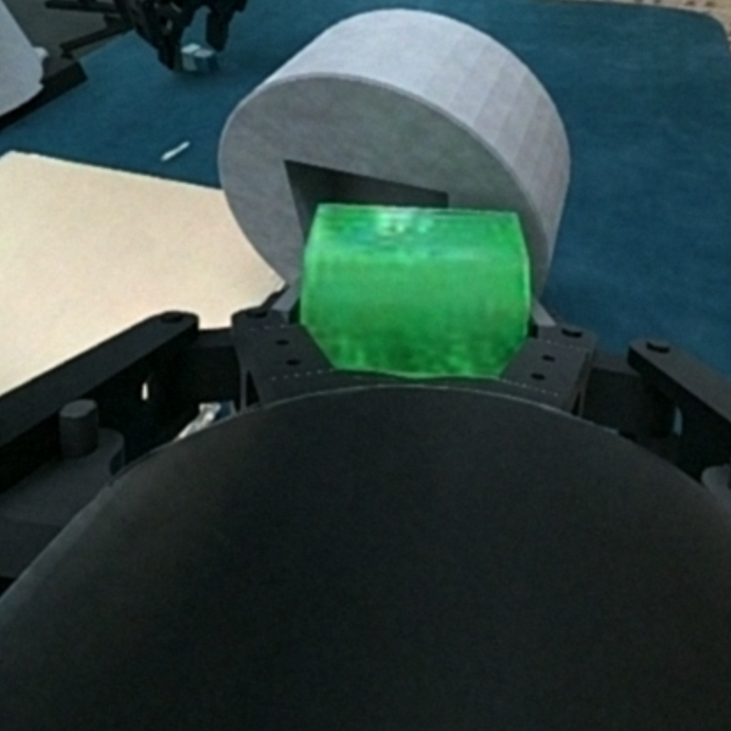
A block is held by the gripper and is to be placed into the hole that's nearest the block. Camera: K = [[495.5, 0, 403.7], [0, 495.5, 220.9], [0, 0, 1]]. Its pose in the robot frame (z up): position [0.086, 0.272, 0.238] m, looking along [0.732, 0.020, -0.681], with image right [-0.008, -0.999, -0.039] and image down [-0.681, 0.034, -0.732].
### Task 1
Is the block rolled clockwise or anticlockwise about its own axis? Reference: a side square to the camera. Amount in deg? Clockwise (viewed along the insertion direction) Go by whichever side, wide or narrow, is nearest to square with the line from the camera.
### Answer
clockwise, 1.5°
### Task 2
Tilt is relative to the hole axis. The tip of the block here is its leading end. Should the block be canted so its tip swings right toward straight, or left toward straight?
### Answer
Right
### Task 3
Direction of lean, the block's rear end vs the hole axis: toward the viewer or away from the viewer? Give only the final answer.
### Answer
toward
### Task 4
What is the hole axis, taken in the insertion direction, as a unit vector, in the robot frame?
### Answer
[0.93, -0.37, 0.00]
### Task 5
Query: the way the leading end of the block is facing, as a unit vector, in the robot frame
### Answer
[0.99, -0.04, -0.12]
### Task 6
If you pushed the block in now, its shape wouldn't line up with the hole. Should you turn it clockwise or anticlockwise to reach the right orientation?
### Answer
Turn it anticlockwise.
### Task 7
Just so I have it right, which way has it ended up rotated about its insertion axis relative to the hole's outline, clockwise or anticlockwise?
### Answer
Clockwise
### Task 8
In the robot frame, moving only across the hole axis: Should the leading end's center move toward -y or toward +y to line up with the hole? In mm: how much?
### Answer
+y, 22 mm
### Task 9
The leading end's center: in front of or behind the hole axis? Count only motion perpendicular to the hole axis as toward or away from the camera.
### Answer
in front
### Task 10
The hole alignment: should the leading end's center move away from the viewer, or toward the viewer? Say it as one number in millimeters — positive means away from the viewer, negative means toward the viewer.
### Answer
11
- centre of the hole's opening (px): (369, 237)
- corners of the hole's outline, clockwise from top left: (283, 158), (449, 192), (446, 307), (311, 270)
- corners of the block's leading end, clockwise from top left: (318, 202), (517, 211), (490, 339), (329, 331)
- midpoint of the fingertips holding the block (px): (411, 312)
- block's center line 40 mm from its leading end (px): (410, 373)
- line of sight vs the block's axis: 42.8°
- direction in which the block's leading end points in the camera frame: [0.03, -0.59, 0.81]
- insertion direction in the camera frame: [0.36, -0.65, 0.67]
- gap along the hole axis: 16 mm
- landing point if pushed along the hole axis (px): (428, 247)
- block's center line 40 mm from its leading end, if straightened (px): (366, 375)
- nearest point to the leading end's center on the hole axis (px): (352, 265)
